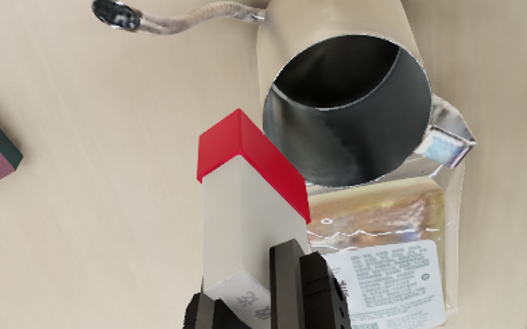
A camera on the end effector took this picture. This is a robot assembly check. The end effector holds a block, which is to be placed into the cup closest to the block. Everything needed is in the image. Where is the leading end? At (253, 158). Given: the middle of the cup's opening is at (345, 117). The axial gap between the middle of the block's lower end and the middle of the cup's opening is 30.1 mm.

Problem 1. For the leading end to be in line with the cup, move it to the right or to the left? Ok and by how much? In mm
Right, 33.6 mm
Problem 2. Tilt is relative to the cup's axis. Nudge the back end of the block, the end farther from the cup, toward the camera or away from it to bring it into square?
Toward the camera
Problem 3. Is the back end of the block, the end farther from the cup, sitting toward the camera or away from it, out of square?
Away from it
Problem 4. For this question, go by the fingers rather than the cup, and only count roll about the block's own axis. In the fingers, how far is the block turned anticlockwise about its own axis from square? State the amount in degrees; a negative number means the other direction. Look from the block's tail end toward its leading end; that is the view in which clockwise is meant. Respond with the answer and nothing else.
+11
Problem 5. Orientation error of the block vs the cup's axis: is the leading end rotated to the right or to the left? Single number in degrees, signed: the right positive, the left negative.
-3
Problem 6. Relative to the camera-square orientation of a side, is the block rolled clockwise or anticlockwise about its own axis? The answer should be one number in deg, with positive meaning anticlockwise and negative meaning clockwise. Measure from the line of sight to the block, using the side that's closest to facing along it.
+34
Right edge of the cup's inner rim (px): (431, 108)
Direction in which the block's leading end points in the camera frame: [0.00, -0.74, 0.67]
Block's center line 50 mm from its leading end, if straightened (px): (248, 252)
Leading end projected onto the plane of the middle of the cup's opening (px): (255, 118)
